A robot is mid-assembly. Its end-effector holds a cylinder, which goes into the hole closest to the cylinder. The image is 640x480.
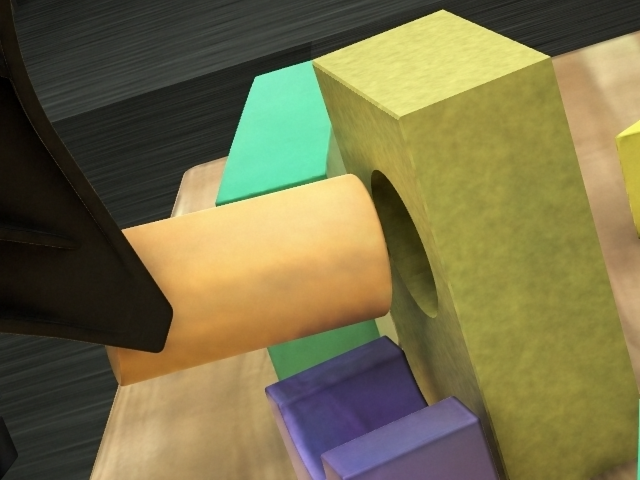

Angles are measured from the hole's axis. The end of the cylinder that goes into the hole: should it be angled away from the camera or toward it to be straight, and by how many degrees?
Toward the camera, 3°
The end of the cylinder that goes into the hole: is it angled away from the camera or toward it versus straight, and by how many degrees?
Away from the camera, 3°
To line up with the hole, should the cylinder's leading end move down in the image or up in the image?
down
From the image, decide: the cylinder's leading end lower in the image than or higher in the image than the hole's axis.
higher
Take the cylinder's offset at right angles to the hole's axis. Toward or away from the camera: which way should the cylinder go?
Toward the camera
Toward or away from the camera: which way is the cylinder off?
Away from the camera
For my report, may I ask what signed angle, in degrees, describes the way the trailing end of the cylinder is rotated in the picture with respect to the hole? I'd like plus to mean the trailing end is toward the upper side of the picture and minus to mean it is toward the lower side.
+8°
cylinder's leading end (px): (368, 244)
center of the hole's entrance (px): (403, 244)
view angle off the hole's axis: 77°
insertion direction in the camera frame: [0.91, -0.37, 0.17]
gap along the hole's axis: 0.70 cm
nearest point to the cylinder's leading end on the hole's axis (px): (380, 253)
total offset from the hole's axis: 1.03 cm
